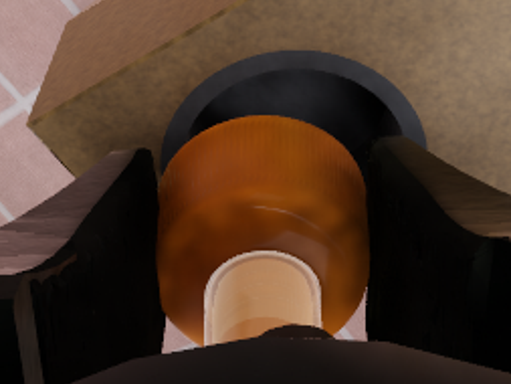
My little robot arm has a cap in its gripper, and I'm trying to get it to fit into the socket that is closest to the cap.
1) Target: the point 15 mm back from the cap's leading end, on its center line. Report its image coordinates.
[262, 261]

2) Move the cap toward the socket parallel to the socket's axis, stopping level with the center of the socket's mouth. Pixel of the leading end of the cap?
[262, 167]

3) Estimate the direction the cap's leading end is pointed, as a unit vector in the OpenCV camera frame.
[-0.08, -0.46, 0.89]

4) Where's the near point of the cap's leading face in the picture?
[259, 110]

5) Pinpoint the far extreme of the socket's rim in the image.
[296, 256]

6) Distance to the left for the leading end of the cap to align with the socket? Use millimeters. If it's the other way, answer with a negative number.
-5.4

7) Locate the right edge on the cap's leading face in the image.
[365, 198]

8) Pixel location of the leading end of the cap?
[262, 201]

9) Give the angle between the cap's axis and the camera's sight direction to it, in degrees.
34

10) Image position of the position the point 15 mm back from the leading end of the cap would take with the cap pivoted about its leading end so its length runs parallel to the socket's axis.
[262, 265]

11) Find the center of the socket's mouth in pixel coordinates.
[295, 168]

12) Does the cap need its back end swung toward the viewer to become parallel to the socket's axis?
No

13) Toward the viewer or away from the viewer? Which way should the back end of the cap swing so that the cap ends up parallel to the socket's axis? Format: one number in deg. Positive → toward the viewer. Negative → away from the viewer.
-3

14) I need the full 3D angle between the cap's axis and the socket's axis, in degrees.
3
